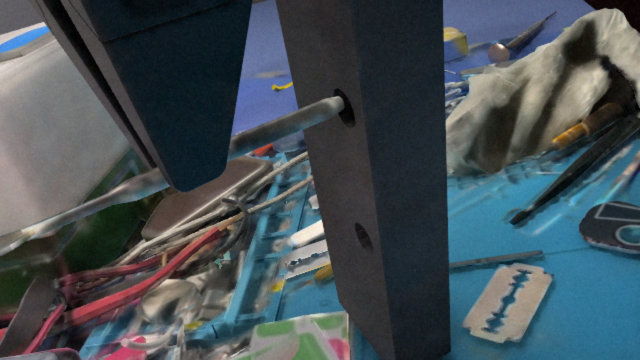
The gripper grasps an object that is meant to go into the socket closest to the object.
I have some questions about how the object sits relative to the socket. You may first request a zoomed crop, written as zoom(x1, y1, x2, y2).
zoom(200, 10, 380, 190)
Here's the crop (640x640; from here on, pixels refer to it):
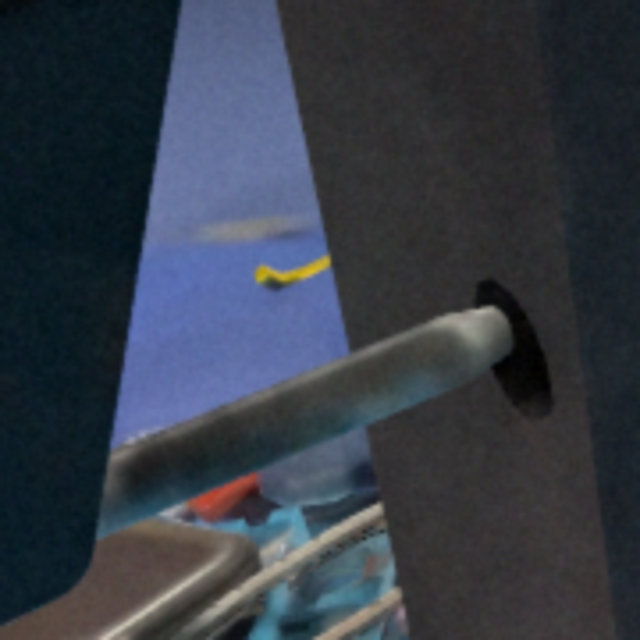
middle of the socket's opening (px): (513, 351)
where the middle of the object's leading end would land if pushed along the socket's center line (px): (510, 324)
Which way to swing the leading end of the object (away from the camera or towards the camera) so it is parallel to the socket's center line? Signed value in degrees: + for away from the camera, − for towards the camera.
-12
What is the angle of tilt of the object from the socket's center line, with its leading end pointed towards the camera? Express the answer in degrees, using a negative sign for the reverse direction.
-12
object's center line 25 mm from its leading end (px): (182, 473)
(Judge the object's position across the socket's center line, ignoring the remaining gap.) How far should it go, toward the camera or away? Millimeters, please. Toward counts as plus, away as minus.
-1.5 mm
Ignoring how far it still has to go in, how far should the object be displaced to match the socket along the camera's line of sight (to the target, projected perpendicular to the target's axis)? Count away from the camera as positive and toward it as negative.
+1.5 mm
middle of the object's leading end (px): (497, 330)
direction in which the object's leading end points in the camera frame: [0.78, -0.41, 0.47]
